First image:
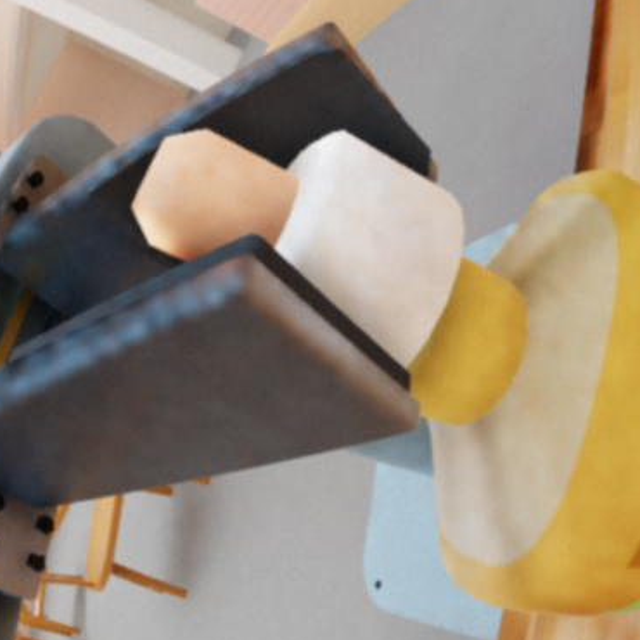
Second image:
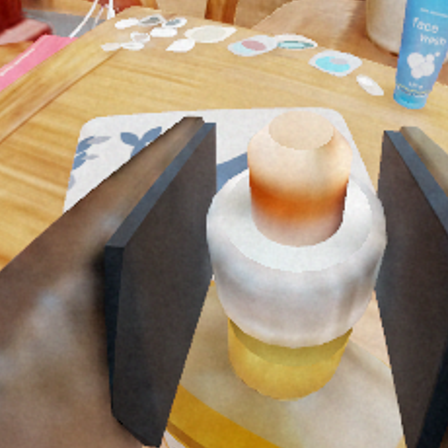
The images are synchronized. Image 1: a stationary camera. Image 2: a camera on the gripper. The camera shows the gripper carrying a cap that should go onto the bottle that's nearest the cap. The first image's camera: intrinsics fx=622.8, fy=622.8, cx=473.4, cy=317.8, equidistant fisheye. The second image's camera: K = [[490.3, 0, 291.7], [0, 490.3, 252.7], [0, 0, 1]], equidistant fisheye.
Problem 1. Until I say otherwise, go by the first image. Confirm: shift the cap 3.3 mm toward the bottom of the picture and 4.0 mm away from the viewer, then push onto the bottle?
No. Swing the cap's back end 2.2 degrees toward the bottom of the picture and 4.6 degrees toward the viewer, pivoting on its leading end. Then make that move, and push it straight on.

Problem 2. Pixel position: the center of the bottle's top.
(392, 317)

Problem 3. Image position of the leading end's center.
(392, 292)

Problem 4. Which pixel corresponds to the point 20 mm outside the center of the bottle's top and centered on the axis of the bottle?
(270, 266)

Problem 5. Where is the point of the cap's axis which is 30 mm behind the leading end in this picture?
(192, 193)

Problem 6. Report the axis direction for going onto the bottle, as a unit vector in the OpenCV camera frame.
[0.74, 0.33, 0.59]

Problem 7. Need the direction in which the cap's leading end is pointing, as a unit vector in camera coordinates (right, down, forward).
[0.76, 0.38, 0.52]

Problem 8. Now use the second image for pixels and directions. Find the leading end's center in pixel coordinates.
(294, 277)

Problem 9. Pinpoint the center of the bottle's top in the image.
(291, 309)

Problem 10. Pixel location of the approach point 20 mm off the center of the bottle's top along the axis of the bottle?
(304, 243)

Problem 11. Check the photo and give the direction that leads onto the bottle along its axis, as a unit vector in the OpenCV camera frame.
[-0.10, 0.64, 0.76]

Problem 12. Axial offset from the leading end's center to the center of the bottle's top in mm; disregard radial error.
3.8 mm

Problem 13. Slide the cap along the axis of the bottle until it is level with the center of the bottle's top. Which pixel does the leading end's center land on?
(292, 288)

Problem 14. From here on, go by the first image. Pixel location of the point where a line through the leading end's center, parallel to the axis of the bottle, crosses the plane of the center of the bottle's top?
(414, 301)

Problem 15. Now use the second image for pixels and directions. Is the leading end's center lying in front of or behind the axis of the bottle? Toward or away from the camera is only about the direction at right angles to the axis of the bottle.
Behind

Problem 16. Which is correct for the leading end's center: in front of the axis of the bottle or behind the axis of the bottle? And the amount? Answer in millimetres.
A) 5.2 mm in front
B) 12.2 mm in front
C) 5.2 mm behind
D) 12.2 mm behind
C
